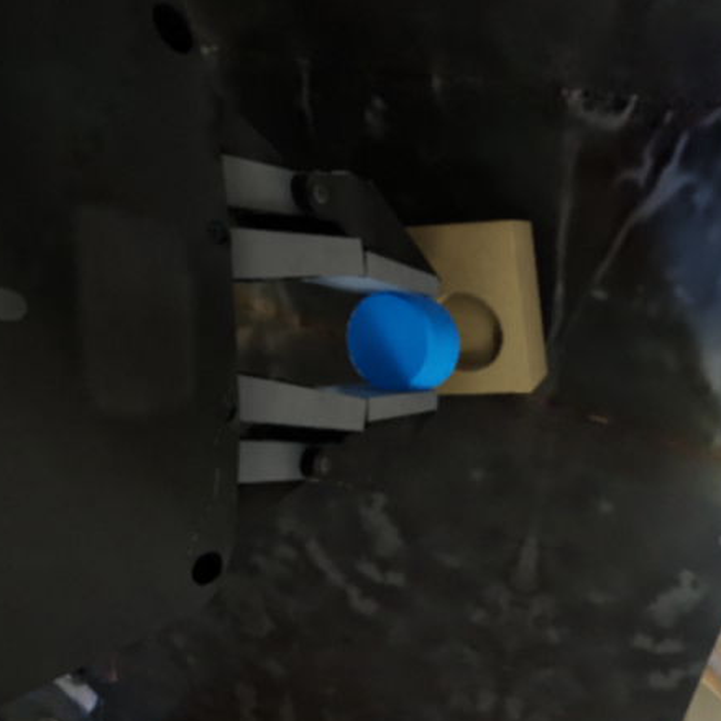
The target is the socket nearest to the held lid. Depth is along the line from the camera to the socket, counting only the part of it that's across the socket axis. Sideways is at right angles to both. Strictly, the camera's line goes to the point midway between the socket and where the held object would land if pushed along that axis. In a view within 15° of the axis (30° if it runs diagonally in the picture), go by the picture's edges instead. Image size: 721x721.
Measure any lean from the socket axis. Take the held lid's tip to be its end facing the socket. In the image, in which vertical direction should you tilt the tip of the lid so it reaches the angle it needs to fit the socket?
Up
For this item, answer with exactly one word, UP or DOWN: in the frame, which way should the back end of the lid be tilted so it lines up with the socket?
DOWN
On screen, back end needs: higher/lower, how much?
Lower, 15°
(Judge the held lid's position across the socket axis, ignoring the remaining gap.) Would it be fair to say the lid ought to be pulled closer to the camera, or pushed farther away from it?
pushed
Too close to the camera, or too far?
Too close.
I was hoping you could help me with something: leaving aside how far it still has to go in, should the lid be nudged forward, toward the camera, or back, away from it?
back
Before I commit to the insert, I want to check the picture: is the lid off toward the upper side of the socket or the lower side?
It's off toward the upper side in the picture.
